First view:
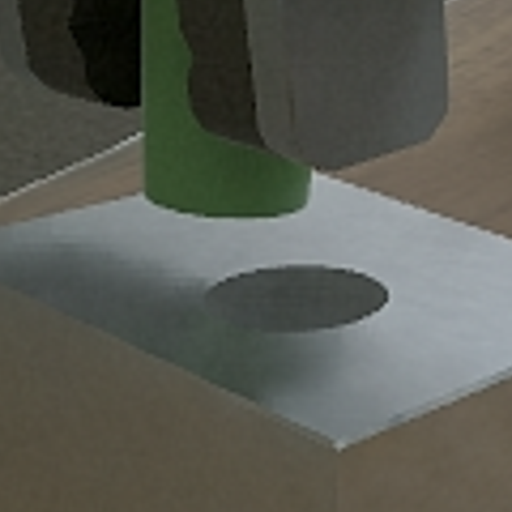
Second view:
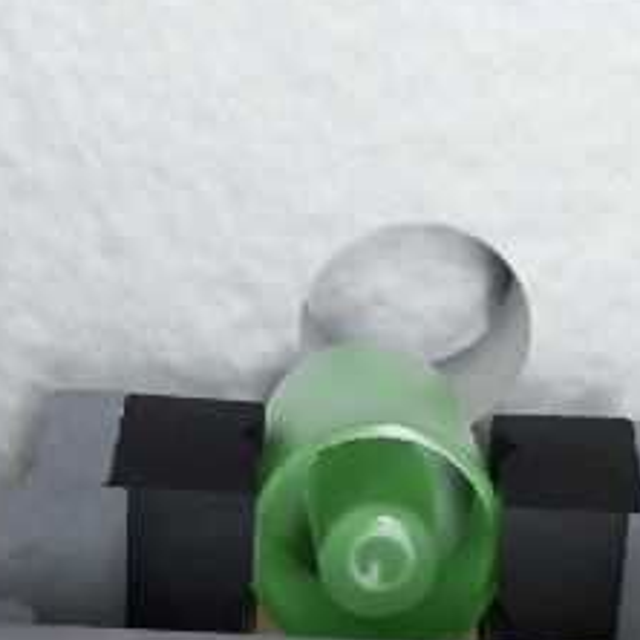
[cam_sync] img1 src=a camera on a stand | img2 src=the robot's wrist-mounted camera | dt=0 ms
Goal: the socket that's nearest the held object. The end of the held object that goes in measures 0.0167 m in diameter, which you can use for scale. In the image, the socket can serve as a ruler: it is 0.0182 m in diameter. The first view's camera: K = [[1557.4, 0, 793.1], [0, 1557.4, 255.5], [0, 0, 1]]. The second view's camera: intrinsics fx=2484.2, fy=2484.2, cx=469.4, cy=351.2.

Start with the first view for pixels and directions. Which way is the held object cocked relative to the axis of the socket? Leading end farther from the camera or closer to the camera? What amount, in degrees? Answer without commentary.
3° closer
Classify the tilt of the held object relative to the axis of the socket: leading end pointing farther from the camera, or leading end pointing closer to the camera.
Closer
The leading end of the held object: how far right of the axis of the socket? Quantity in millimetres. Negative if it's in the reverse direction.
-6.3
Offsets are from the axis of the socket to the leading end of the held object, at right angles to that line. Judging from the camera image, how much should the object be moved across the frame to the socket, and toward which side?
6.3 mm toward the right
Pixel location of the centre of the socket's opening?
(297, 296)
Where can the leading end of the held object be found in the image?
(227, 198)
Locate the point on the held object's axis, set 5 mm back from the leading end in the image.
(229, 149)
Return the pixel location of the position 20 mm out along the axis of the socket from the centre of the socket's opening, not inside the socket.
(292, 108)
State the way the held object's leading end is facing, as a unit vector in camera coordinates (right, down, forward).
[-0.14, 0.95, 0.26]
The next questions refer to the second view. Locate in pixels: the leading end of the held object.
(363, 440)
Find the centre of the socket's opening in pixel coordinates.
(415, 331)
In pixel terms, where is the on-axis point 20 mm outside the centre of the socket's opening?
(428, 430)
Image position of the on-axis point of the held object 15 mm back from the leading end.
(371, 504)
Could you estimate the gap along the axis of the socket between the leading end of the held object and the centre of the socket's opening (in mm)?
10.6
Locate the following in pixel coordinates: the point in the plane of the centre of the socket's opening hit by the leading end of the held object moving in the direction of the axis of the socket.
(360, 387)
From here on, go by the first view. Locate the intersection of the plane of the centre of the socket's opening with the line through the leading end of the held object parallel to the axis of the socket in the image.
(231, 298)
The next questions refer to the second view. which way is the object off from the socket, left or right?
left
